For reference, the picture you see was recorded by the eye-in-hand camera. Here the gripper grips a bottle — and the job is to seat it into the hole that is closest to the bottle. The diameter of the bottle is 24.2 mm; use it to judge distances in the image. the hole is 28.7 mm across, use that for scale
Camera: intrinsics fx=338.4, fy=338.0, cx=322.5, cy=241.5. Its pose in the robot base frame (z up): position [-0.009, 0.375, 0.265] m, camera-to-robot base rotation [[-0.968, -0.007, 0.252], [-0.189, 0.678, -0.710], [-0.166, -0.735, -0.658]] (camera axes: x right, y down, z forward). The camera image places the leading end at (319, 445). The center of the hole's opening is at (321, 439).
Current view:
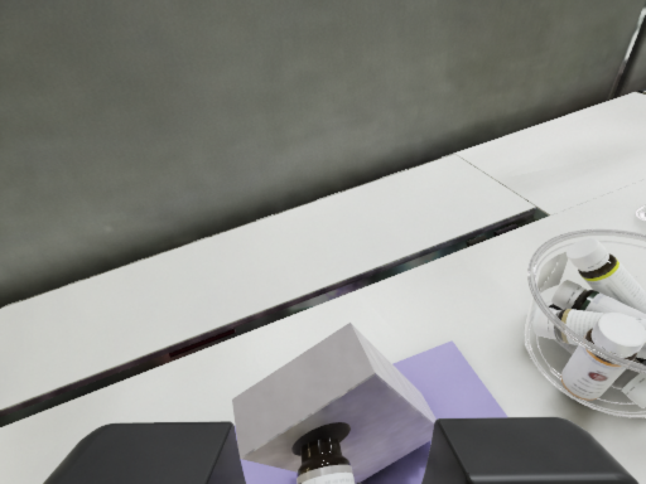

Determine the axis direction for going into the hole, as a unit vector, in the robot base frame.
[0.50, -0.87, 0.00]
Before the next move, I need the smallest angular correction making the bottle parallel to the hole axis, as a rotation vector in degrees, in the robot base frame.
[4, 2, 9]
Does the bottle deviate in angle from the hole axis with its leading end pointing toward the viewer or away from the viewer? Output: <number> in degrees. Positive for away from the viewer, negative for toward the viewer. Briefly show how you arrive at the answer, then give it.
Leading end at (319, 445)
10 mm back along its center line: (323, 471)
If it were straight, that would be at (327, 469)
The difference has a component of 0.7 px away from the viewer
At about 0.76 px/mm, that's 0.7 / 0.76 = 0.9 mm
Its tail end leans asin(0.9 / 10) = 5° that way, so its leading end points toward the viewer
Final answer: -5
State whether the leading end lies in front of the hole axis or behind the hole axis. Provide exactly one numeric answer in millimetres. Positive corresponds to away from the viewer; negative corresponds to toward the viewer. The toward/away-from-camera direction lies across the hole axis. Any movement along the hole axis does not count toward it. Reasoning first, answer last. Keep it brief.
Leading end at (319, 445), hole at (321, 439)
Gap along the axis ≈ 2.1 mm
Pushed straight in, it lands at (318, 440)
Its miss has a component of 0.2 px toward the viewer
Scale that way ≈ 0.85 px/mm
Offset = 0.2 / 0.85 = 0.2 mm
Final answer: -0.2
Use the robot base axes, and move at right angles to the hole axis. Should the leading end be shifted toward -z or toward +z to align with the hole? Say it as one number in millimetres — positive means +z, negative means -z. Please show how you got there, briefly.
Move to the right ≈ 1.6 mm, along [-0.86, -0.50, -0.06]
Move away from the viewer ≈ 0.2 mm, along [0.05, 0.03, -1.00]
z: 1.6 × -0.06 + 0.2 × -1.0 = -0.3 mm
Final answer: -0.3
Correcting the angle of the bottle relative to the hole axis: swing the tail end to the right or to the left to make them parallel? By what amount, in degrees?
9° right
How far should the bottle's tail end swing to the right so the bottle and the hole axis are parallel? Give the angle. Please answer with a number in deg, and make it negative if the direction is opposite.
9
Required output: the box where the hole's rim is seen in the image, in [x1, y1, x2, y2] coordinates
[291, 422, 350, 456]
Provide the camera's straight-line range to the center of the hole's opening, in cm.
18.1 cm
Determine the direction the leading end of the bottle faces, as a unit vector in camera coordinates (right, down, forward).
[-0.18, -0.70, 0.69]
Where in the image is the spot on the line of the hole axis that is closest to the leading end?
(323, 444)
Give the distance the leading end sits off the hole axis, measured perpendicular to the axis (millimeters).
1.6
